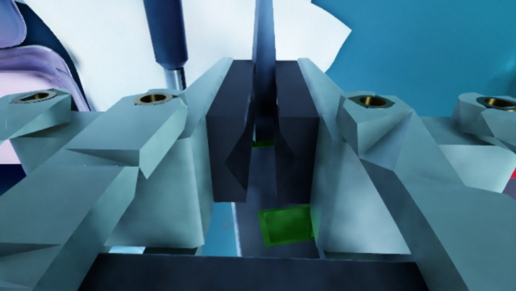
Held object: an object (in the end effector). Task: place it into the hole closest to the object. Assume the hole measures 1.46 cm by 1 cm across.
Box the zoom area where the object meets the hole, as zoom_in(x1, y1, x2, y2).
zoom_in(210, 50, 320, 160)
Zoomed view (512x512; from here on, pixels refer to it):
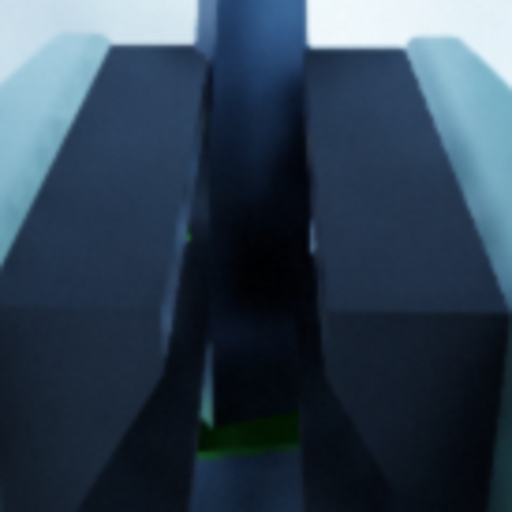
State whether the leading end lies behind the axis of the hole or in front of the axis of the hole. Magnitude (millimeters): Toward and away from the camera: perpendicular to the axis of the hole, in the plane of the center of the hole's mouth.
in front, 0.4 mm
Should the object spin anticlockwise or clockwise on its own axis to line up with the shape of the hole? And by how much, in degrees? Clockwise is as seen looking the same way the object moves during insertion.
clockwise, 15°
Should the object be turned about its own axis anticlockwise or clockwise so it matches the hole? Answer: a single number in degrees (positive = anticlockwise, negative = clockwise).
-15
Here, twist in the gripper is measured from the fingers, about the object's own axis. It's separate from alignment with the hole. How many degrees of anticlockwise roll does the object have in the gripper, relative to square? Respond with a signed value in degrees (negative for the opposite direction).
26
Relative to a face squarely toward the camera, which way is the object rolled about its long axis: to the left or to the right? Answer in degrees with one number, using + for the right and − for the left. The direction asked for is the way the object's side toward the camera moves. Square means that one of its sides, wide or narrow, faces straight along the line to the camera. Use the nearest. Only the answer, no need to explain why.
26
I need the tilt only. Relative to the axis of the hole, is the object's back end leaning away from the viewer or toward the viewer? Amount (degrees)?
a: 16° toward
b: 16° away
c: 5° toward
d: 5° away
d
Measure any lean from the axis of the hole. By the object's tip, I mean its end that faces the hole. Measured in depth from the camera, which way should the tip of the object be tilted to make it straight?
Away from the camera
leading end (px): (247, 409)
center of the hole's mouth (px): (253, 414)
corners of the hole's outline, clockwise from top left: (161, 392), (324, 378), (352, 437), (175, 454)
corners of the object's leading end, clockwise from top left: (193, 409), (280, 392), (300, 410), (212, 428)
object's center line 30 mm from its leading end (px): (250, 39)
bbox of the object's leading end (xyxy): [193, 392, 300, 428]
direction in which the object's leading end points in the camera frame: [0.00, 0.89, 0.46]
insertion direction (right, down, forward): [0.01, 0.85, 0.53]
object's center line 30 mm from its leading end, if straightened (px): (248, 47)
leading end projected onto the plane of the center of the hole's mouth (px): (247, 417)
